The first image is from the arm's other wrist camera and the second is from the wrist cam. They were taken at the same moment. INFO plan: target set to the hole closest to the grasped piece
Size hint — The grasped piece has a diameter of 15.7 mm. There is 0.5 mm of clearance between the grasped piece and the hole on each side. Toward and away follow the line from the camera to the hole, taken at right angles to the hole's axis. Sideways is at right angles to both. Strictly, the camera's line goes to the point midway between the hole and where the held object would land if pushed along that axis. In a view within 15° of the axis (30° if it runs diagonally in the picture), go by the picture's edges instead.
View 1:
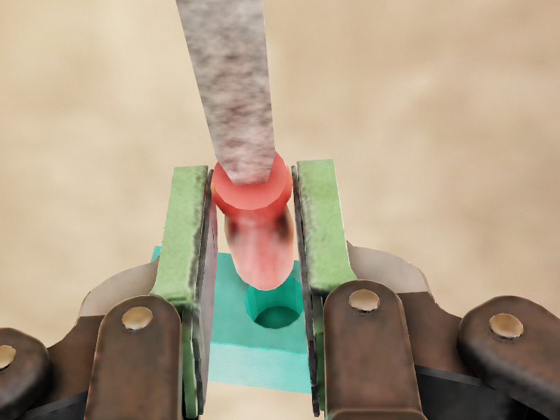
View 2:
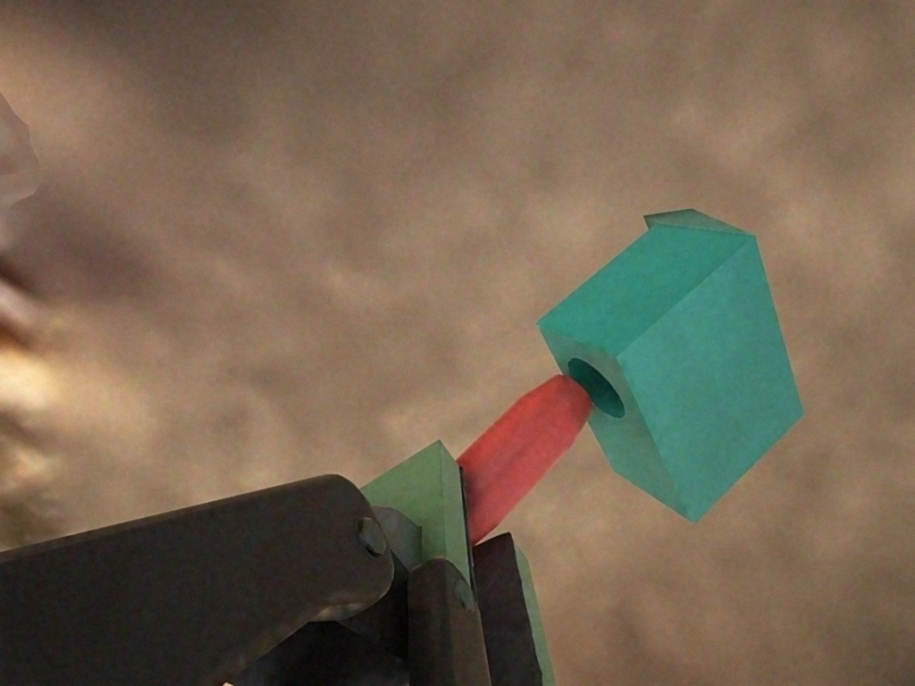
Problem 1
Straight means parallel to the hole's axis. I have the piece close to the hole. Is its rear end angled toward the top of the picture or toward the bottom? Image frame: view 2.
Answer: Bottom
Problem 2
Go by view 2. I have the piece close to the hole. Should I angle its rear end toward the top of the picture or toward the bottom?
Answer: Top
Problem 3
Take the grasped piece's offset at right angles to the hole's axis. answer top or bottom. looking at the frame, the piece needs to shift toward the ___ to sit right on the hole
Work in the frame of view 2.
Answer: bottom
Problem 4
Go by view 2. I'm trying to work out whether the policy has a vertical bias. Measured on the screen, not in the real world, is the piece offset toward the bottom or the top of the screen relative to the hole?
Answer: Top
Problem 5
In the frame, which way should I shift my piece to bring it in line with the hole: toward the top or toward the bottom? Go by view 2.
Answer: bottom
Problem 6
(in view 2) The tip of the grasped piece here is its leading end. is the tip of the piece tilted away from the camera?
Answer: yes
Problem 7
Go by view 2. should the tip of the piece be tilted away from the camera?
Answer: no
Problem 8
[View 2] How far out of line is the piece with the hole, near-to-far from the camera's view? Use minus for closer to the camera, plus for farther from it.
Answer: +8 mm
